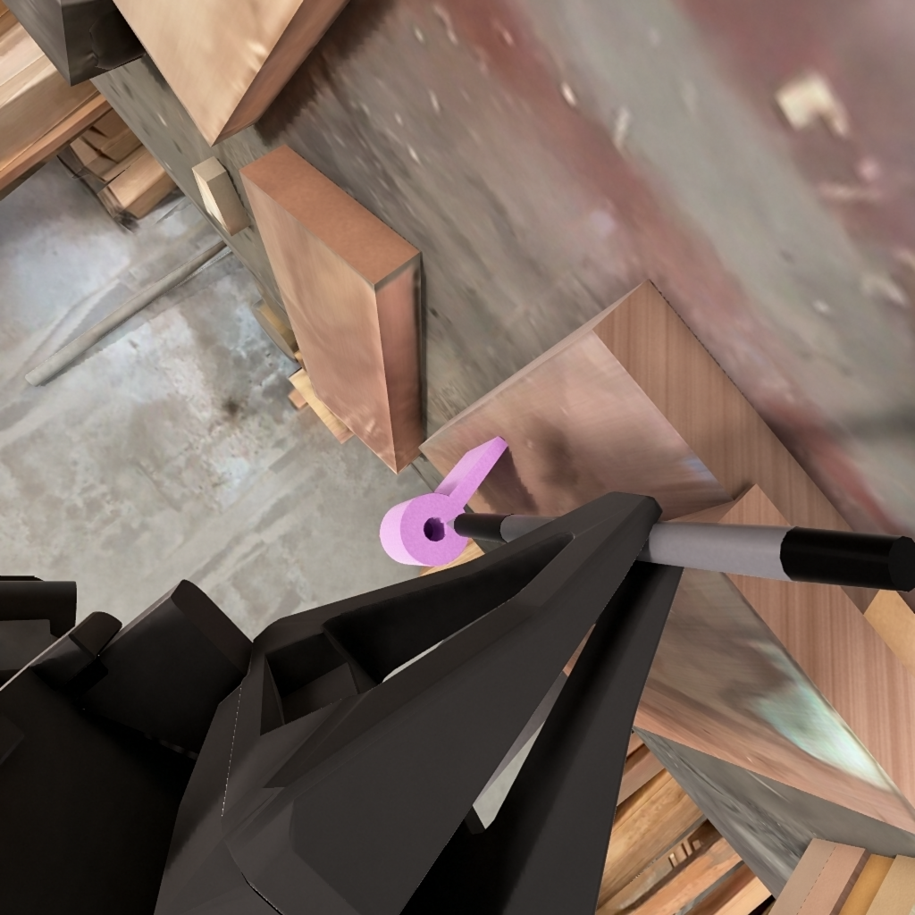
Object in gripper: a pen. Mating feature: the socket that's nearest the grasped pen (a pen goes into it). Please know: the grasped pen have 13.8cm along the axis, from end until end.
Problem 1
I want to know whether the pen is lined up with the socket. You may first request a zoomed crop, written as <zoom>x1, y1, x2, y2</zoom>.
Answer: <zoom>400, 480, 500, 580</zoom>
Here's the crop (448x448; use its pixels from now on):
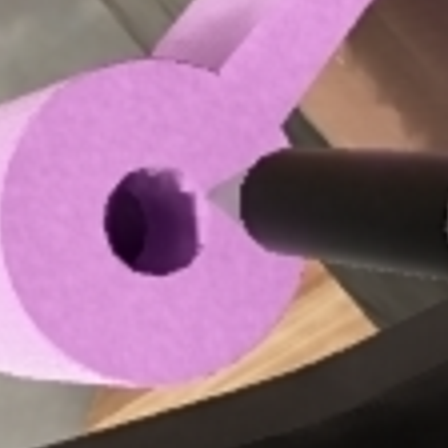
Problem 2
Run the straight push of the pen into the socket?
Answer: Not yet. Swing the pen's tail end 5° up in the image and 5° toward the camera, pivoting on its leading end. Move the pen 1.3 mm down in the image and 0.9 mm away from the camera. Then slide it straight in.
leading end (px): [212, 195]
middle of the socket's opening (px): [157, 220]
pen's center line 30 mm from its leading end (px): [390, 211]
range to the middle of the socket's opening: 21.2 cm
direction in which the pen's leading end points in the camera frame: [-0.39, 0.07, 0.92]
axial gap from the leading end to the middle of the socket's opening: 19.1 mm
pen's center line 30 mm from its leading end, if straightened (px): [348, 172]
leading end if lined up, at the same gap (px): [225, 210]
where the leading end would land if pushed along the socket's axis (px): [144, 206]
